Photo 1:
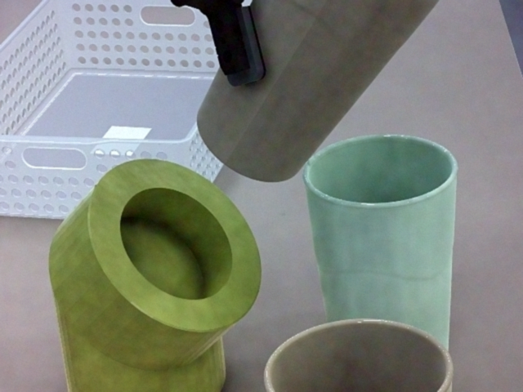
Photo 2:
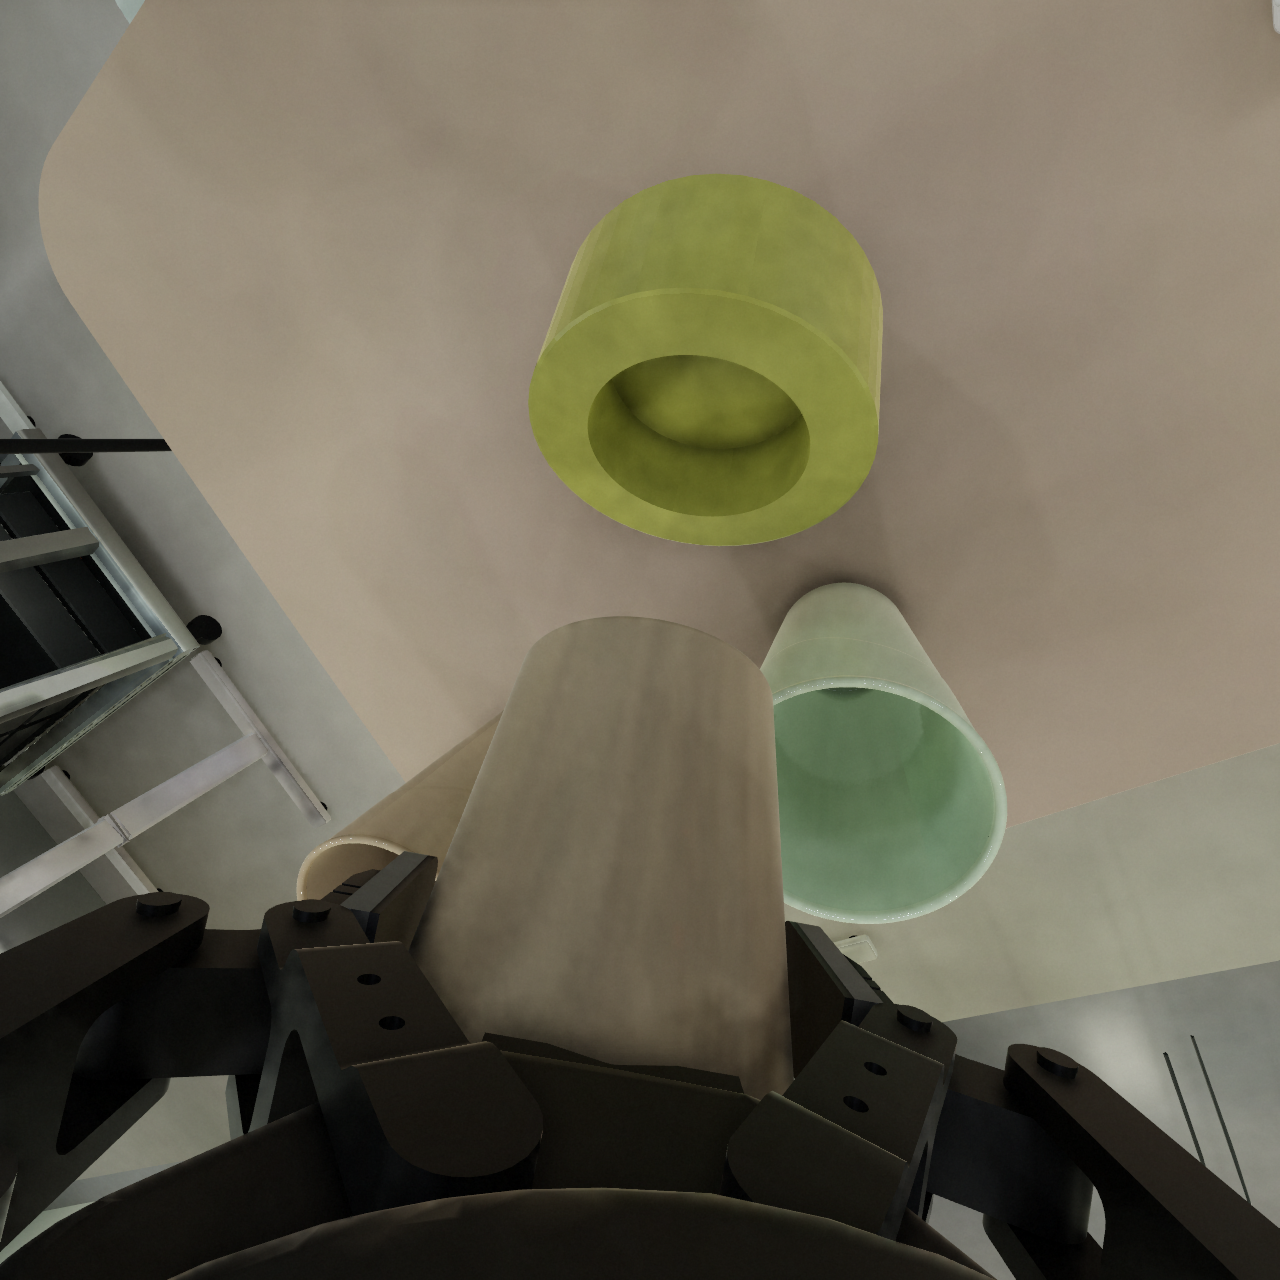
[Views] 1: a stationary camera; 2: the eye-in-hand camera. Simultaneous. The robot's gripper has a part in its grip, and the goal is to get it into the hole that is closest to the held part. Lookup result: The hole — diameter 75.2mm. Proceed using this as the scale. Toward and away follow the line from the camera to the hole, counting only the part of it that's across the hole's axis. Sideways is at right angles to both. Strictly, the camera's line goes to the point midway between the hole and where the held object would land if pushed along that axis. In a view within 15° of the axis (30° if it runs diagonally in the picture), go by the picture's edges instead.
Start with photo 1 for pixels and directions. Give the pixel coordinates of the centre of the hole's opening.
(177, 242)

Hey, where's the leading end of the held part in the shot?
(249, 139)

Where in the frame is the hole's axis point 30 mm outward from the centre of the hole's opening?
(202, 217)

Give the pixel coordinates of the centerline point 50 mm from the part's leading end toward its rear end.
(290, 76)

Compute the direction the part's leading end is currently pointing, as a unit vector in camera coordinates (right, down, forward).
[-0.44, 0.65, 0.61]

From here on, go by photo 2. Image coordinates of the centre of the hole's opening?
(696, 447)

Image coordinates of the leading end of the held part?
(646, 690)

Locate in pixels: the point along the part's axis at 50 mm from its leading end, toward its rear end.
(613, 886)

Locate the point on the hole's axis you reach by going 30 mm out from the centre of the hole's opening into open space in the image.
(682, 519)

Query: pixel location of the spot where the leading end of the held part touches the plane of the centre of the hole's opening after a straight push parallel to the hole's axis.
(699, 420)

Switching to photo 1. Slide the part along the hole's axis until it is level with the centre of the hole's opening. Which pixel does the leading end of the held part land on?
(165, 225)

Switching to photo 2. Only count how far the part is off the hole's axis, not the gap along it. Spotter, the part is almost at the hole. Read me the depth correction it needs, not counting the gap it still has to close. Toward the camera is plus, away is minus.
-12.6 mm

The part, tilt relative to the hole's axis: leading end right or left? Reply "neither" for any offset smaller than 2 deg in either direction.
neither

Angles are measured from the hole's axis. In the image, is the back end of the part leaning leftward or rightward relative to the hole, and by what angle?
Rightward, 2°

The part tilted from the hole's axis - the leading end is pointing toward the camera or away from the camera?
Away
